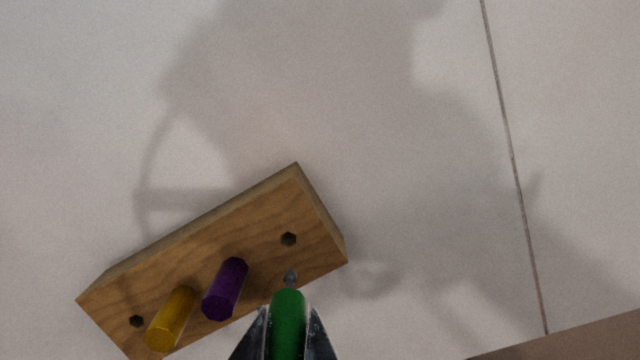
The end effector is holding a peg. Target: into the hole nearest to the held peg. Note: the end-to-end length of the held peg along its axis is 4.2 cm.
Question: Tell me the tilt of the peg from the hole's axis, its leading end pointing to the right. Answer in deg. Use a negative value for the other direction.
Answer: -1
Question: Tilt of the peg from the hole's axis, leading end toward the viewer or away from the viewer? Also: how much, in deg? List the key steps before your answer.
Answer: If it were straight, the peg would be seen about 32° from end-on
It's seen about 39° from end-on
Its tail end leans 39 - 32 = 7° away from the viewer, so its leading end points toward the viewer
Answer: Toward, 7°
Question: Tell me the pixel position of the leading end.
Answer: (291, 268)
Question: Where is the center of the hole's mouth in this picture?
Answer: (288, 239)
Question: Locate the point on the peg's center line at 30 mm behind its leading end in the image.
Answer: (284, 338)
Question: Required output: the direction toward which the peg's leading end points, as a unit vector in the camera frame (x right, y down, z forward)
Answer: [-0.02, -0.42, 0.91]
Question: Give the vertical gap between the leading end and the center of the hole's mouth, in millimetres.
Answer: 20.8 mm
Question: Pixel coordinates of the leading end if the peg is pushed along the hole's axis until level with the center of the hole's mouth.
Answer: (294, 240)
